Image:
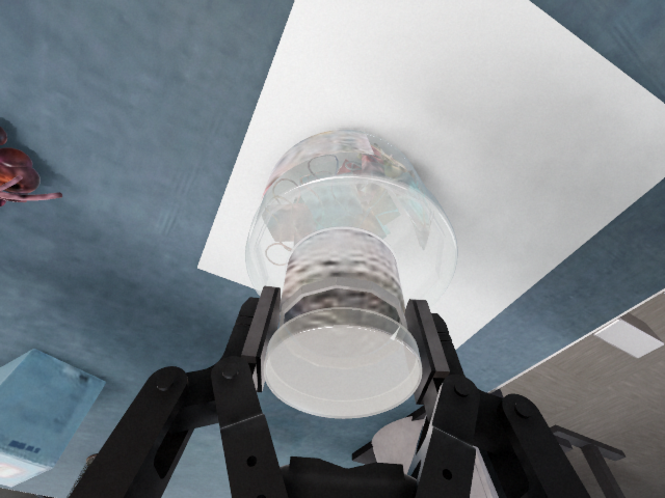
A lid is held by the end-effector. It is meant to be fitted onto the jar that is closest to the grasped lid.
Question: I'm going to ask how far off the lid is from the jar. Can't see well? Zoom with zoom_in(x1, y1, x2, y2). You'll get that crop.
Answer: zoom_in(210, 220, 430, 440)
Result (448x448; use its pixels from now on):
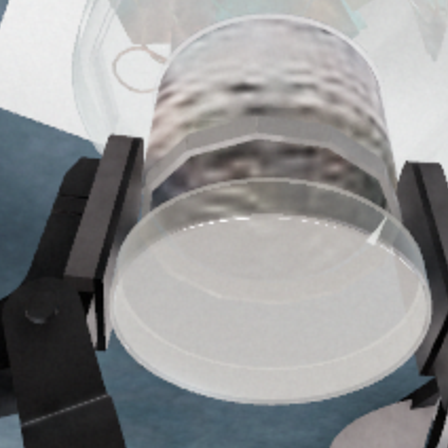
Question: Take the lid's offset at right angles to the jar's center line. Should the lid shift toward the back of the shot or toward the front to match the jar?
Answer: Toward the front
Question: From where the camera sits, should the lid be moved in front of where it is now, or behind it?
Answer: in front
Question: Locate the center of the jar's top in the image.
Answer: [269, 228]
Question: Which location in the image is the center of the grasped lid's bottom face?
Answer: [269, 286]
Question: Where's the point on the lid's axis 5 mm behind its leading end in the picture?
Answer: [269, 309]
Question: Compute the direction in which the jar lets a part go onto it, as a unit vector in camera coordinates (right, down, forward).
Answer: [0.02, -0.61, 0.79]
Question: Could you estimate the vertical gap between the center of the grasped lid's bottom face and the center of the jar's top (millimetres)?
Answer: 10.2 mm
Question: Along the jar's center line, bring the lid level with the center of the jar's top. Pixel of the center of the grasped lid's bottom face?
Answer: [269, 242]
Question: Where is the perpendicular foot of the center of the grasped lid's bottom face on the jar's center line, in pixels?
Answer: [269, 272]
